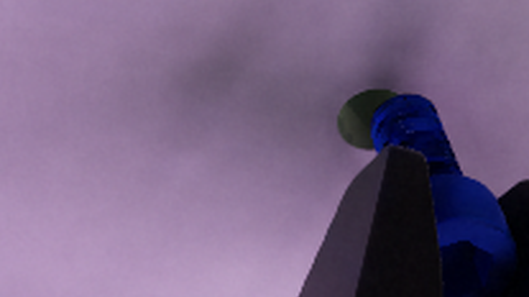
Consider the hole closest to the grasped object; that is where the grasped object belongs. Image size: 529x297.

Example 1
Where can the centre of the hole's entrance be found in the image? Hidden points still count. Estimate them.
(374, 120)
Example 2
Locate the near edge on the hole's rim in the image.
(367, 91)
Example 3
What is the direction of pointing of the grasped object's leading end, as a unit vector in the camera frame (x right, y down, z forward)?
[-0.16, -0.50, 0.85]
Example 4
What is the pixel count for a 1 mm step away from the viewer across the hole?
6.6
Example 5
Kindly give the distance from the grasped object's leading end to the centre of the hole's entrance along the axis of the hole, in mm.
5.1 mm
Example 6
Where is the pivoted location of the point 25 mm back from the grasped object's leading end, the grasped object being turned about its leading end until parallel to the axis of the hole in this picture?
(440, 260)
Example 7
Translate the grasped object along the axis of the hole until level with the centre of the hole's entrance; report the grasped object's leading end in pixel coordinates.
(396, 96)
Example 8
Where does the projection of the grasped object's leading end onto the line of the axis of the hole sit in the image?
(380, 145)
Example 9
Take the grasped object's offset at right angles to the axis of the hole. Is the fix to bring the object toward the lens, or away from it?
Away from the lens, 2.7 mm.
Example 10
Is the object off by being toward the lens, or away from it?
Toward the lens, 2.7 mm.
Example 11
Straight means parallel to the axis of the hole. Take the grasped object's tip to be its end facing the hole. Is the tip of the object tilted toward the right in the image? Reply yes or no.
no
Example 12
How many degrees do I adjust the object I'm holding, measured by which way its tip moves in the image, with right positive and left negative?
1.6°
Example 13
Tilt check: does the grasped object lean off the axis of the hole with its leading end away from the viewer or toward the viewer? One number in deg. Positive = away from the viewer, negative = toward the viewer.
2.1
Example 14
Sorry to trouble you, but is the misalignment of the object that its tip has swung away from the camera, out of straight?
Yes
